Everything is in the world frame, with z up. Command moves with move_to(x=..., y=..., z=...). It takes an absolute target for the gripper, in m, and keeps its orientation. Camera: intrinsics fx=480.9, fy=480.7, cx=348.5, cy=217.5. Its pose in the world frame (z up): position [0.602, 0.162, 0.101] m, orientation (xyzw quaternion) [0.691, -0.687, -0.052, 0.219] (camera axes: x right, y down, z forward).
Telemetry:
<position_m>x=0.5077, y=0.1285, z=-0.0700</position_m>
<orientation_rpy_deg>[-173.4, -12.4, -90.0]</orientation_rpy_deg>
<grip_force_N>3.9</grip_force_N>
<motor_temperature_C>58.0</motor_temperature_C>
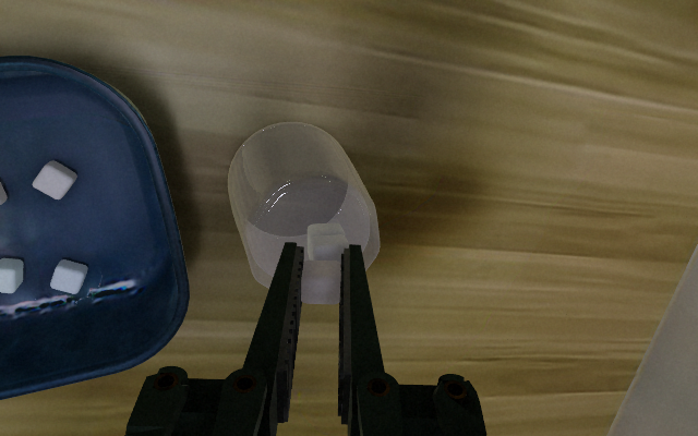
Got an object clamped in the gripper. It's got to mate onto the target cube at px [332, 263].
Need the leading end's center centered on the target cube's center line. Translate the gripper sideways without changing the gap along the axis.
move_to(x=0.5094, y=0.1233, z=-0.0700)
